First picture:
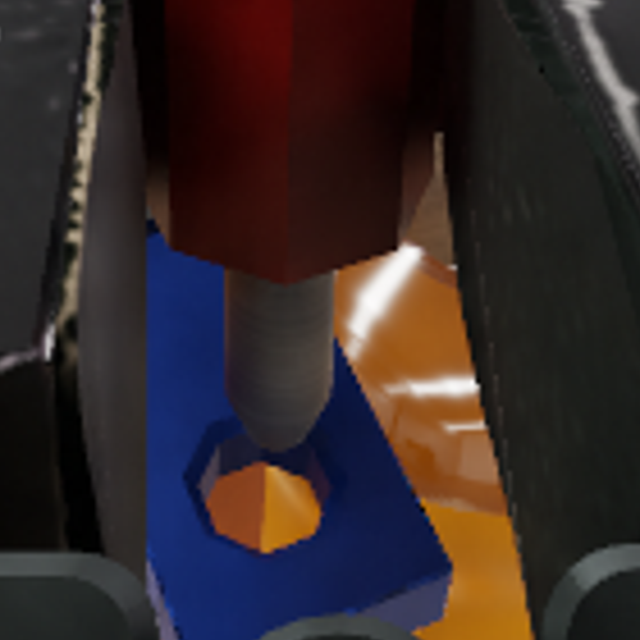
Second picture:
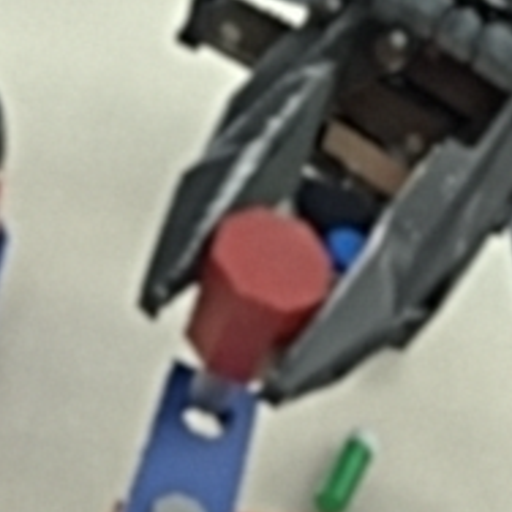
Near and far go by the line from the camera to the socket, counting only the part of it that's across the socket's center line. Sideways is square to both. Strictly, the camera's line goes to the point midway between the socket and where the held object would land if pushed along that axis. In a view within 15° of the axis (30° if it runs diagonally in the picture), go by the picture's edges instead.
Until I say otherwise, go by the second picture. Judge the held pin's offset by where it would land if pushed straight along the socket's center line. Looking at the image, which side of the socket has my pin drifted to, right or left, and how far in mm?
Left, 1.1 mm
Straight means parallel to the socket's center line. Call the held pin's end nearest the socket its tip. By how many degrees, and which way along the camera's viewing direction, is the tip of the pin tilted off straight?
9° away from the camera
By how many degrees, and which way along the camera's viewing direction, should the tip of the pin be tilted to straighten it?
9° toward the camera
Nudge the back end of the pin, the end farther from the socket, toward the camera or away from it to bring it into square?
Away from it
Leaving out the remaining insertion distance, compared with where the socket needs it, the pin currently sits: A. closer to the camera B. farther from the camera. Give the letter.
A
